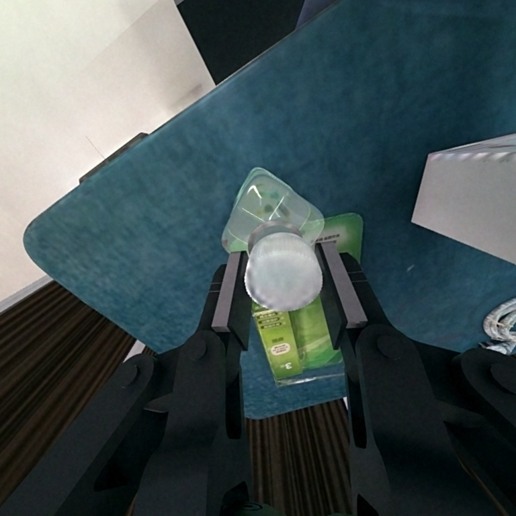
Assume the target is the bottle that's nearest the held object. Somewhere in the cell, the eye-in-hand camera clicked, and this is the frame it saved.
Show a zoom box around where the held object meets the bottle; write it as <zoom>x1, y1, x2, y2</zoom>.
<zoom>230, 190, 360, 320</zoom>
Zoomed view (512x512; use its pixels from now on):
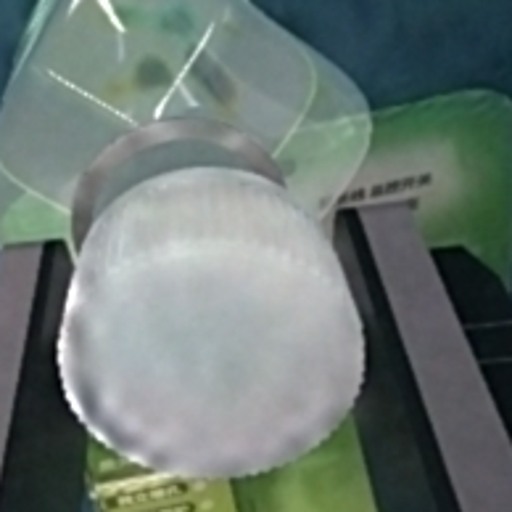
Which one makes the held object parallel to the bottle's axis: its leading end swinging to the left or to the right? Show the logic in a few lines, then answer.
Leading end at [203, 285]
10 mm back along its center line: [206, 333]
If it were straight, that would be at [217, 332]
The difference has a component of 10.6 px to the left
At about 8.94 px/mm, that's 10.6 / 8.94 = 1.2 mm
Its back end leans asin(1.2 / 10) = 7° that way, so its leading end points to the right
Final answer: left
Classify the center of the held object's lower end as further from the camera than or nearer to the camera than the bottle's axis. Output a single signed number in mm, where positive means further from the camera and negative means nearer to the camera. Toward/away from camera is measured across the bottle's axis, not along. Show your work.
Leading end at [203, 285], bottle at [180, 226]
Gap along the axis ≈ 16.3 mm
Pushed straight on, it lands at [186, 227]
Its miss has a component of 2.5 px further from the camera
Scale that way ≈ 6.12 px/mm
Offset = 2.5 / 6.12 = 0.4 mm
Final answer: 0.4
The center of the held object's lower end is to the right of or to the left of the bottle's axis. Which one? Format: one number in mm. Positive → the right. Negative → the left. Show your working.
Leading end at [203, 285], bottle at [180, 226]
Gap along the axis ≈ 16.3 mm
Pushed straight on, it lands at [186, 227]
Its miss has a component of 5.6 px to the right
Scale that way ≈ 6.93 px/mm
Offset = 5.6 / 6.93 = 0.8 mm
Final answer: 0.8
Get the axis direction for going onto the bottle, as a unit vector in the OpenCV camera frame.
[-0.03, -0.50, 0.87]
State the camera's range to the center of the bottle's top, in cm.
10.1 cm
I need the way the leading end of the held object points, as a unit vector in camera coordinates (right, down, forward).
[0.08, -0.51, 0.85]
